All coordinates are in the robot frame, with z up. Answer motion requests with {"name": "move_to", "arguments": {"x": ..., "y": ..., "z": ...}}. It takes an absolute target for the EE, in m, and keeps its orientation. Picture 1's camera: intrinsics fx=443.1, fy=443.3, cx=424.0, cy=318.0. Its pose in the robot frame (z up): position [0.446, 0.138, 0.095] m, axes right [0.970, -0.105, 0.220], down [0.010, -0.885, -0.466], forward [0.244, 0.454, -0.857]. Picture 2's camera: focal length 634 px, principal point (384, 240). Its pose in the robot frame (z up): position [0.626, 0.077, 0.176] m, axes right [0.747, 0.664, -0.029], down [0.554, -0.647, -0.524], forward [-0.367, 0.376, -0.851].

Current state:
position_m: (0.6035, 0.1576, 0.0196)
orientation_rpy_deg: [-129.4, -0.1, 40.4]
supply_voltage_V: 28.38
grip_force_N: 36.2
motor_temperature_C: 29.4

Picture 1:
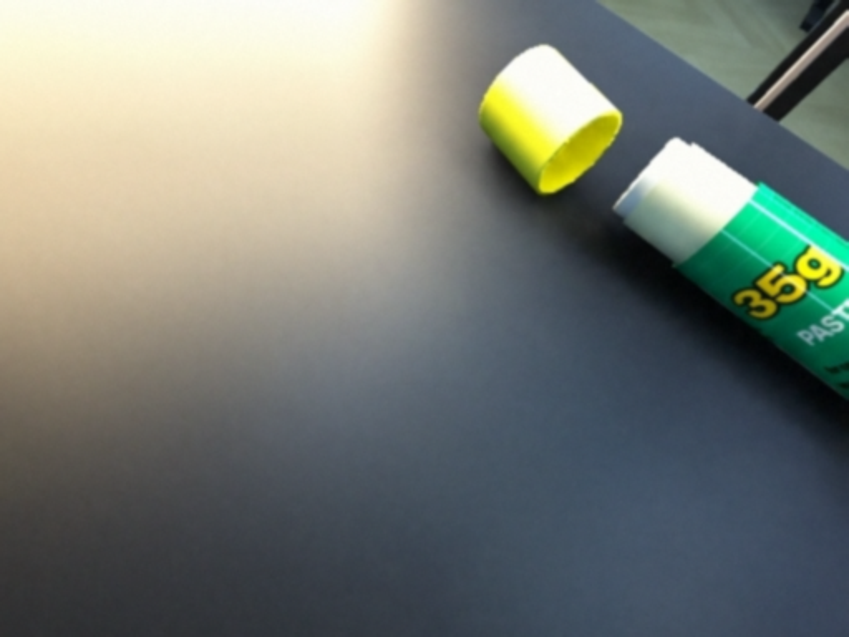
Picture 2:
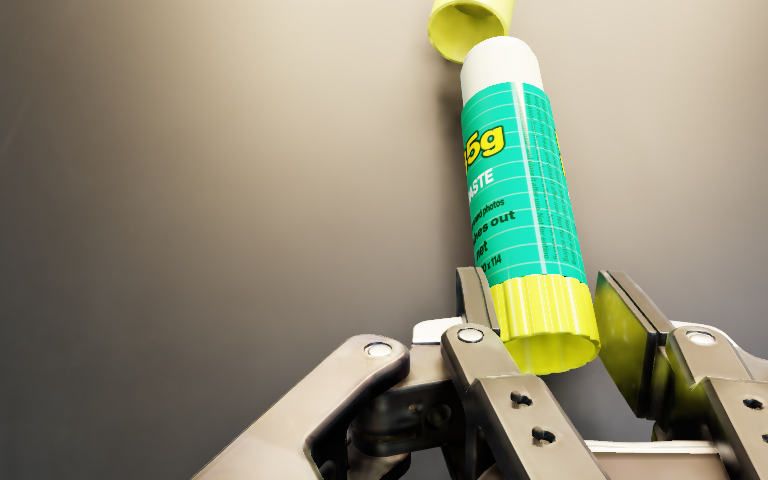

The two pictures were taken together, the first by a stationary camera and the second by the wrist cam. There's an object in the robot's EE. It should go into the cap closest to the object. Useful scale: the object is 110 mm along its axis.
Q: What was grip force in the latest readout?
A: 36.2 N

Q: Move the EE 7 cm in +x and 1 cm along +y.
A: {"name": "move_to", "arguments": {"x": 0.6735, "y": 0.1676, "z": 0.0196}}
